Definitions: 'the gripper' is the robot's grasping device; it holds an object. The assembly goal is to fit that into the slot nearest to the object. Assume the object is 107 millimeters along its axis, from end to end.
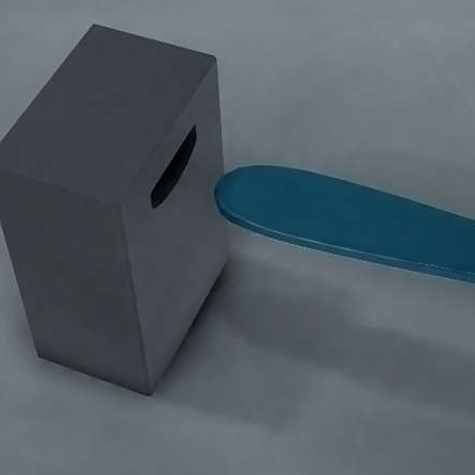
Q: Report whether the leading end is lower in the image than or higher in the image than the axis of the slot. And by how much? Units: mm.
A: 0.5 mm lower
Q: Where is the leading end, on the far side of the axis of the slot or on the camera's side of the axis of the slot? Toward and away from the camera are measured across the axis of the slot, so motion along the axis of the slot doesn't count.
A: Far side
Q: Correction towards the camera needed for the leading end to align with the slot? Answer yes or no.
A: Yes
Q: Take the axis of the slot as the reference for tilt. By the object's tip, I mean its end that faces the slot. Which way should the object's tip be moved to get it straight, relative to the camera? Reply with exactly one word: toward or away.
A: away
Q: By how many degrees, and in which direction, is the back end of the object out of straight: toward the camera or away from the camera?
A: 4°, away from the camera
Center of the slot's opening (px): (174, 170)
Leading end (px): (217, 187)
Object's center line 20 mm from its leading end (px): (350, 226)
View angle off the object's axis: 76 deg
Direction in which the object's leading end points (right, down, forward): [-0.94, -0.27, 0.22]
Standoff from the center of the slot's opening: 4.2 mm
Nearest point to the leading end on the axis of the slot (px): (202, 179)
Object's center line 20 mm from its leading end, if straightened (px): (348, 227)
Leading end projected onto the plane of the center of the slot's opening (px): (191, 179)
